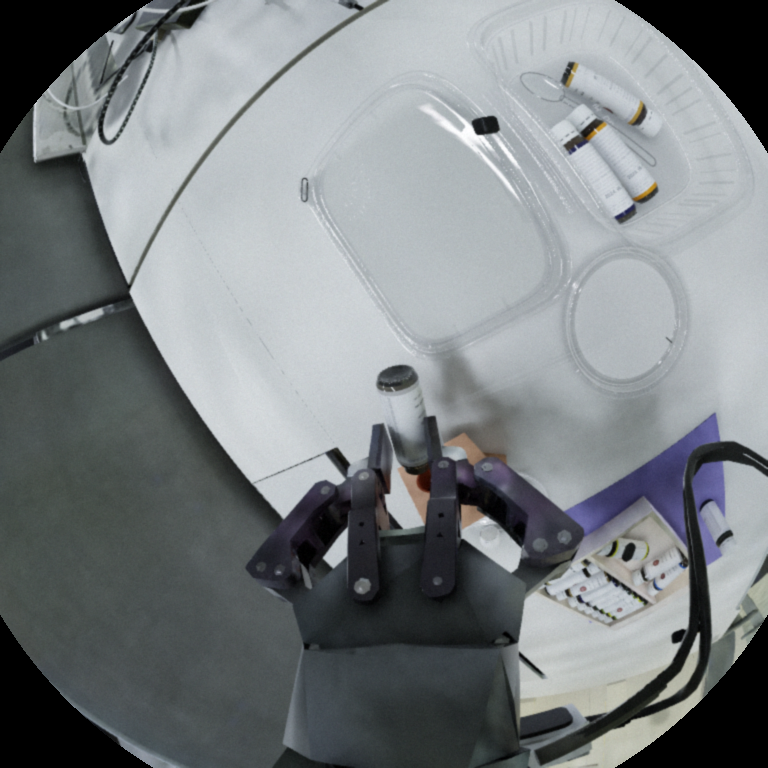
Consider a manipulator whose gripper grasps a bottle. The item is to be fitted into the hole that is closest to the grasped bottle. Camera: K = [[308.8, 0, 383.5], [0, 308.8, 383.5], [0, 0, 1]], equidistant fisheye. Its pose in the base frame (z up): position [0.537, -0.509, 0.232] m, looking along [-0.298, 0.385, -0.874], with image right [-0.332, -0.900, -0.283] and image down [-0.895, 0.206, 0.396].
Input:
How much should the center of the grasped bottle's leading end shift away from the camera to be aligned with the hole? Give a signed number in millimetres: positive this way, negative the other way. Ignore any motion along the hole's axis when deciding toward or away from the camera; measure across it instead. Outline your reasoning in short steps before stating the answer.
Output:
Leading end at (417, 465), hole at (434, 477)
Gap along the axis ≈ 25.2 mm
Pushed straight in, it lands at (428, 487)
Its miss has a component of 6.3 px towards the camera
Scale that way ≈ 1.01 px/mm
Offset = 6.3 / 1.01 = 6.2 mm
So: 6.2
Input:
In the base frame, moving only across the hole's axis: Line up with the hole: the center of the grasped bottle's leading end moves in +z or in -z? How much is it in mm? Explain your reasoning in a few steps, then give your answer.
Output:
Move right ≈ 7.1 mm, along [0.09, -0.90, -0.42]
Move away from the camera ≈ 6.3 mm, along [0.18, 0.43, -0.88]
z: 7.1 × -0.42 + 6.3 × -0.88 = -8.5 mm
So: -z, 8.5 mm
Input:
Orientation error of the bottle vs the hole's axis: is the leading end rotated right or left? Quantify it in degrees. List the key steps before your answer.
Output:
Leading end at (417, 465)
50 mm back along its center line: (402, 403)
If it were straight, that would be at (389, 408)
The difference has a component of 14.0 px right
At about 1.75 px/mm, that's 14.0 / 1.75 = 8.0 mm
Its back end leans asin(8.0 / 50) = 9° that way, so its leading end points left
So: Left, 9 deg
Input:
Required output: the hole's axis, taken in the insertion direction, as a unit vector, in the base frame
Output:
[-0.98, 0.00, -0.20]
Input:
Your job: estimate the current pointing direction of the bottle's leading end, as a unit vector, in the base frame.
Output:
[-0.98, 0.15, -0.14]
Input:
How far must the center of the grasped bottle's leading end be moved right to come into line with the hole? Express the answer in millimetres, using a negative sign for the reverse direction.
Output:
7.1
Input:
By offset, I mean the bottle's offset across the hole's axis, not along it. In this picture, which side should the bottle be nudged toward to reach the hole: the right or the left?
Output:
It should be nudged toward the right.
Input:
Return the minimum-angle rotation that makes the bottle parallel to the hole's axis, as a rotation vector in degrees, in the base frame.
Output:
[-2, -3, 9]
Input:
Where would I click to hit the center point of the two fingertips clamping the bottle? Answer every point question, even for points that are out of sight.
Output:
(409, 432)
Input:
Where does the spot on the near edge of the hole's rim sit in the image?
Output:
(440, 488)
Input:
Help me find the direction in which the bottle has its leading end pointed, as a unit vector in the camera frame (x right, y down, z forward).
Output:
[0.23, 0.85, 0.48]
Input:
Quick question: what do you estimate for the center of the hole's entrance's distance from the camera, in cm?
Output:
23.0 cm
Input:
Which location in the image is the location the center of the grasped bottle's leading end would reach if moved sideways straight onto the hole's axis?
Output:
(424, 454)
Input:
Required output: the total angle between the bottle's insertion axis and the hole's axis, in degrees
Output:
9 deg
